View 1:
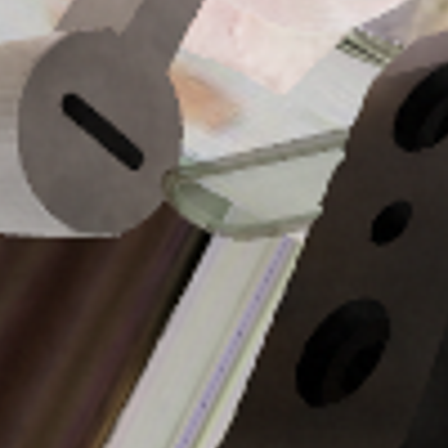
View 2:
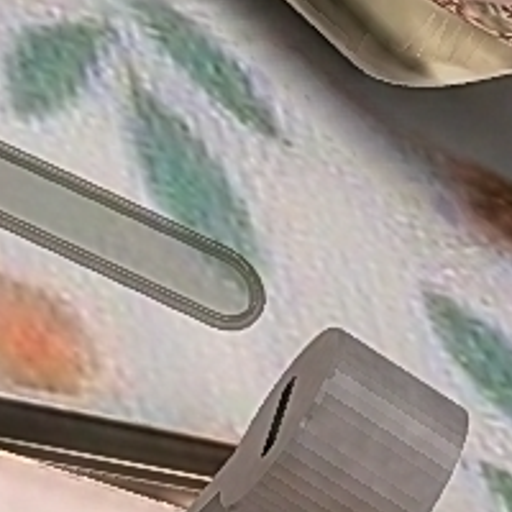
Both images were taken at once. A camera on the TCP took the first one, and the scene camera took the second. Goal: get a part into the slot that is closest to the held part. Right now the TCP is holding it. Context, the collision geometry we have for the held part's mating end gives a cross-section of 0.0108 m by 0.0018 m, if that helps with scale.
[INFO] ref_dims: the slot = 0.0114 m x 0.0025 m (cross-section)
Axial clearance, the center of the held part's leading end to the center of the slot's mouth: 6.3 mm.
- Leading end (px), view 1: (182, 211)
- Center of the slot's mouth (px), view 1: (103, 131)
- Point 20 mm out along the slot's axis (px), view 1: (239, 123)
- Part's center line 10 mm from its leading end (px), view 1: (247, 196)
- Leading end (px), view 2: (263, 306)
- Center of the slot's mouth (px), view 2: (278, 416)
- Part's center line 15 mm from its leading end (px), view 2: (123, 243)
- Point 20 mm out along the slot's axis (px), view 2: (103, 305)
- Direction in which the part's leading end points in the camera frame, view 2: [0.90, 0.37, 0.21]
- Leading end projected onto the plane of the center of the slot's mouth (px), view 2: (316, 340)
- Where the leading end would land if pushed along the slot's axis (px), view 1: (142, 210)
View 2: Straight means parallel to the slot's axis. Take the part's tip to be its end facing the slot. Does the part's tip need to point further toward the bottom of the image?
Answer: Yes
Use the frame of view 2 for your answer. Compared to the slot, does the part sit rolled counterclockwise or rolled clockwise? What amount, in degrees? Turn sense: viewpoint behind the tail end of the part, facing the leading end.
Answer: Clockwise, 2°
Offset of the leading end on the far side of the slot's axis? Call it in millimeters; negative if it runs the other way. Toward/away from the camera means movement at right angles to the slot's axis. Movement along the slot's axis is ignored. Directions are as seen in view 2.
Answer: 4.2
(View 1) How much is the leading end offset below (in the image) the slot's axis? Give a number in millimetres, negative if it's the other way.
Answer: 7.8
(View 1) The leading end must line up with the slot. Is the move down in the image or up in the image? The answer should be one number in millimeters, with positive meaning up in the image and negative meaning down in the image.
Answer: 7.8
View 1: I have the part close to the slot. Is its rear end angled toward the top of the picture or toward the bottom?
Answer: Top
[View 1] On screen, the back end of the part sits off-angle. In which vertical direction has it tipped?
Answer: Up
